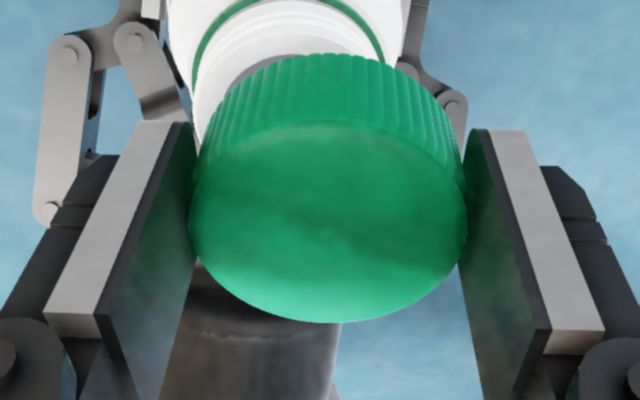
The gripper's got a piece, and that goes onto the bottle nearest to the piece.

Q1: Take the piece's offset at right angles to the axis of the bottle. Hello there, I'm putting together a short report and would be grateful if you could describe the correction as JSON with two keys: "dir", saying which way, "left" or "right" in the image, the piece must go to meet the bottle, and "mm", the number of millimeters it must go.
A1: {"dir": "left", "mm": 5.4}

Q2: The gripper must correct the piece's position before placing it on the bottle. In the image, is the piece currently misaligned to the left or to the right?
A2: To the right

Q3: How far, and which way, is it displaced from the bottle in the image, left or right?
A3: 5.4 mm right

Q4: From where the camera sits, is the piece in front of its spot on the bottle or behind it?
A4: behind

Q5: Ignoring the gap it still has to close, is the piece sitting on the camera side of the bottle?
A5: No

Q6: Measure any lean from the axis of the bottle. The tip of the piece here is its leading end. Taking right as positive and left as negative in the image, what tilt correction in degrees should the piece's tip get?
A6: -6.0°

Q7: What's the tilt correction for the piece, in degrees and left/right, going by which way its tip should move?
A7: 6.0° left

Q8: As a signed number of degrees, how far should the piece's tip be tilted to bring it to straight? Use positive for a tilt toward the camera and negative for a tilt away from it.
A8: -2.9°
